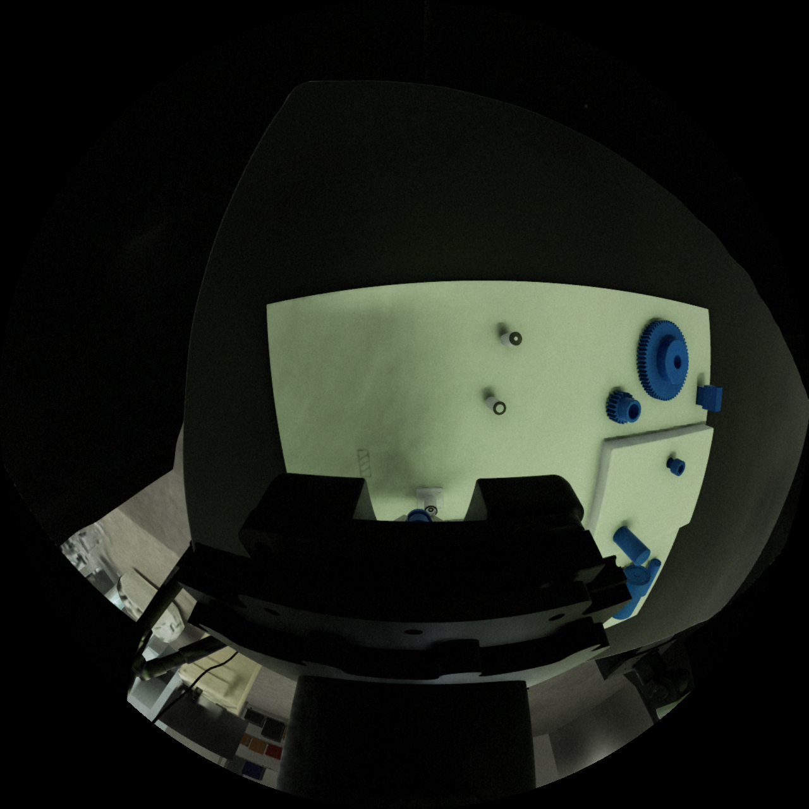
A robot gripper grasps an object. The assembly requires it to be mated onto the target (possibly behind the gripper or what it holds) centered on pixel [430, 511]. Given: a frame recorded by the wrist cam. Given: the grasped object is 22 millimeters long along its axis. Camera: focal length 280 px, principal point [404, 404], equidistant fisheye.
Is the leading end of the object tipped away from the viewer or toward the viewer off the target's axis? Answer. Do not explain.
Away
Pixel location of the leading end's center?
[418, 519]
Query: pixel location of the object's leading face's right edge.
[430, 519]
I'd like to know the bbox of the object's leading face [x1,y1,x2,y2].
[406, 508, 430, 530]
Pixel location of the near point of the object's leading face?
[418, 508]
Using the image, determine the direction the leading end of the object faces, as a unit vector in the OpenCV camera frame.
[0.05, -0.03, 1.00]
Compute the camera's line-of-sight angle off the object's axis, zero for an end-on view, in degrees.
25 degrees
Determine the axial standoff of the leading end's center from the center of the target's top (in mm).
9 mm
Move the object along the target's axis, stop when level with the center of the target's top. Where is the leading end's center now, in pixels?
[418, 511]
